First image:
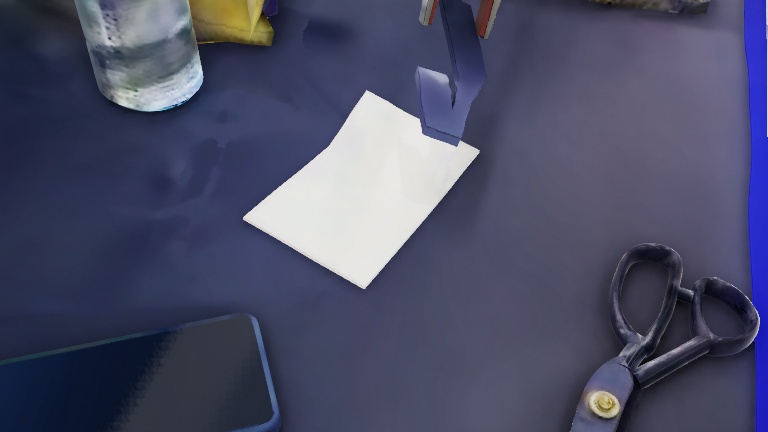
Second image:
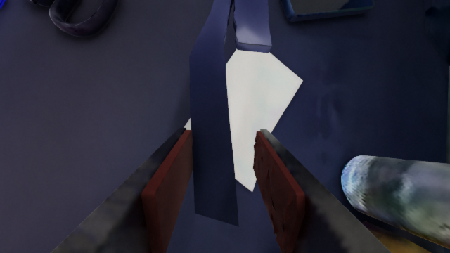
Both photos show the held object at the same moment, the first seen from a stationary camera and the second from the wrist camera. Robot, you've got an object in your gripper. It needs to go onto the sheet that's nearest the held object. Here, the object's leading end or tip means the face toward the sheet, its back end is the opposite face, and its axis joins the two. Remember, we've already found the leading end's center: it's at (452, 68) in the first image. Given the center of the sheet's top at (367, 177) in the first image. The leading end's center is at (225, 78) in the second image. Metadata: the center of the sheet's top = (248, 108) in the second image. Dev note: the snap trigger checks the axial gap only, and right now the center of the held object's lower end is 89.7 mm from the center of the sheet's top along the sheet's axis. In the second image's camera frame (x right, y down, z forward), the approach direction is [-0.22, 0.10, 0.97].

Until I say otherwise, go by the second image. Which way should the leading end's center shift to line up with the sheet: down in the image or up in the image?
up
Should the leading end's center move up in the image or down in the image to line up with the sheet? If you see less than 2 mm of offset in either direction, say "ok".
up
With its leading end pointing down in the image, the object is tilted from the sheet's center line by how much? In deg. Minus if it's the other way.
0.5
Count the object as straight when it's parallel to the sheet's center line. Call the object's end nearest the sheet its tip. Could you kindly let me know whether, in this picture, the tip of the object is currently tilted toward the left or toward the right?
The tip is tilted toward the right.
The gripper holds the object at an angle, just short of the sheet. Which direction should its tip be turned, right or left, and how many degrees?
Left, 12.8 degrees
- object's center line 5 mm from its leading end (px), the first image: (454, 62)
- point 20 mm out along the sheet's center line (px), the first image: (367, 155)
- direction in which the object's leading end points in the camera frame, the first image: [-0.27, 0.67, 0.70]
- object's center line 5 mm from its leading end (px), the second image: (226, 74)
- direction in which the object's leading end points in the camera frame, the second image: [0.00, 0.11, 0.99]
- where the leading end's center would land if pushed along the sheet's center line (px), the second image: (208, 110)
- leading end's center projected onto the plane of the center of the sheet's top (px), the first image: (438, 174)
